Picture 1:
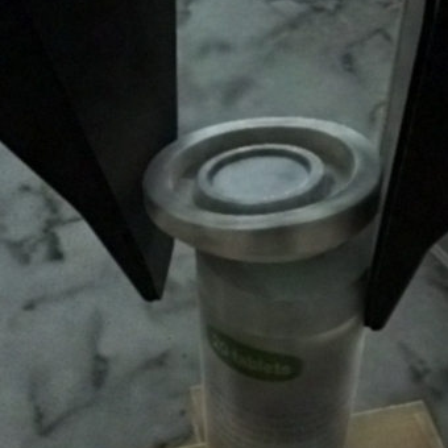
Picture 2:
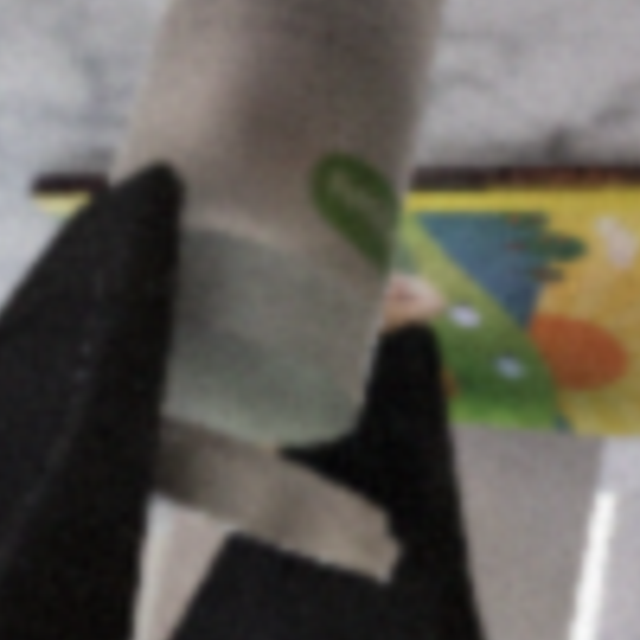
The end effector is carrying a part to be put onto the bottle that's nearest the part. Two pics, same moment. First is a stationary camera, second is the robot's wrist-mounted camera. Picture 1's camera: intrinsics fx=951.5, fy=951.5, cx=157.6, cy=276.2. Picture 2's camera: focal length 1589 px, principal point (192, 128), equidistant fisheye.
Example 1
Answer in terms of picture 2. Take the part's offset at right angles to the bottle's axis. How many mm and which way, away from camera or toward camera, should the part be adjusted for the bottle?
1.7 mm toward the camera.

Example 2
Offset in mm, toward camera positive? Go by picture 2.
-1.7 mm

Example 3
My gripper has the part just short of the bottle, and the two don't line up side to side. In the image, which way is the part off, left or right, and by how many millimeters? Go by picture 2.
Right, 3.4 mm

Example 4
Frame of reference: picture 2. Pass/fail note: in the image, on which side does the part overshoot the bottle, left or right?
Right

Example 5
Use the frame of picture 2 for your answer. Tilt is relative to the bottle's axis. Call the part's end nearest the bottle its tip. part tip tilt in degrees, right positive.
6

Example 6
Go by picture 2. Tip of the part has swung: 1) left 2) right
2

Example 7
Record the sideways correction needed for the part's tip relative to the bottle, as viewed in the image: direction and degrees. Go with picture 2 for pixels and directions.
Left, 6°

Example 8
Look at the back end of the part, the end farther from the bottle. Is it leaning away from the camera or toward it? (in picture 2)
Away

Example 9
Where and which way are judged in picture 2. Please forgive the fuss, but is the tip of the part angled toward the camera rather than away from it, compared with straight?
Yes

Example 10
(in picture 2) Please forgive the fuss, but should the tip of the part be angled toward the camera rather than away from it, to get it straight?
No
